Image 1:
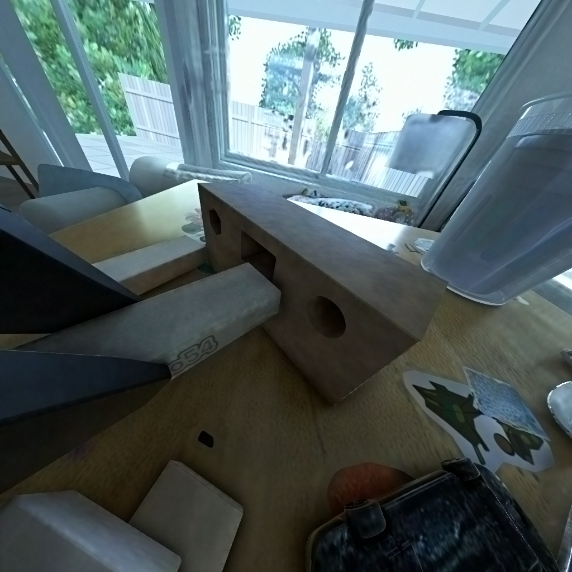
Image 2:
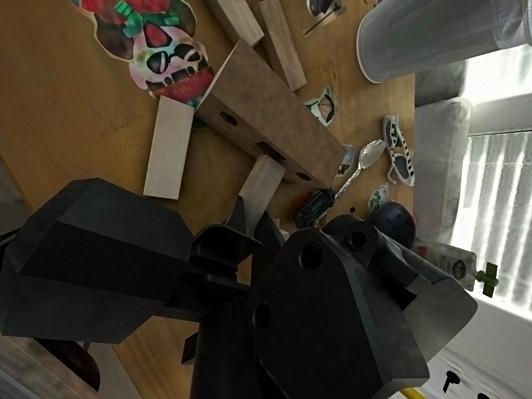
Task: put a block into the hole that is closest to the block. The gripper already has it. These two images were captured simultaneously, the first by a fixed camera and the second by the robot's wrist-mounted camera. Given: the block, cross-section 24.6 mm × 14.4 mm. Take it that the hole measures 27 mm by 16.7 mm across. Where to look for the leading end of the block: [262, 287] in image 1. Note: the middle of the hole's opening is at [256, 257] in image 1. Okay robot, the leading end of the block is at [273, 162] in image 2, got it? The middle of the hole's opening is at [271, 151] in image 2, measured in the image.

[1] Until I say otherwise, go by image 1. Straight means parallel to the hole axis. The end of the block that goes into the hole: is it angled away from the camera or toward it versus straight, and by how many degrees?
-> Toward the camera, 1.8°

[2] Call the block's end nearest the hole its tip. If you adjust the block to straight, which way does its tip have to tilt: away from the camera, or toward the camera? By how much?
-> Away from the camera, 1.8 degrees

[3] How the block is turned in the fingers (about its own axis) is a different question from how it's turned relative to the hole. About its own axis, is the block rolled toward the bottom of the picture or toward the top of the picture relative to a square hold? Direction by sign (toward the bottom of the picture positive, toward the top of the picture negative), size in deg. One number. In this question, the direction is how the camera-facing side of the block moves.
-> -0.2

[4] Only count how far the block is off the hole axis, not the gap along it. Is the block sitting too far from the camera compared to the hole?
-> No

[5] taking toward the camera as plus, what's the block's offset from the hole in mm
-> +1.7 mm

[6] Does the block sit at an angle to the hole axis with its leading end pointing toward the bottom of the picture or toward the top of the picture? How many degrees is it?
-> up, 2.7 degrees
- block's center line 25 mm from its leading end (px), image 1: [210, 312]
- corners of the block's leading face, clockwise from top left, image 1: [247, 261], [281, 291], [278, 313], [248, 283]
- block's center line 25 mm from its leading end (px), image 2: [260, 186]
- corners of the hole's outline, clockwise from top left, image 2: [254, 143], [263, 141], [287, 160], [277, 160]
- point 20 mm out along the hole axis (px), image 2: [260, 172]
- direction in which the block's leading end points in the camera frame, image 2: [0.47, -0.88, 0.05]
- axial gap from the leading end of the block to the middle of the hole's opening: 3.1 mm
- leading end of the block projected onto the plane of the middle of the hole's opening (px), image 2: [274, 159]
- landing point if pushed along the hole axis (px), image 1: [268, 284]
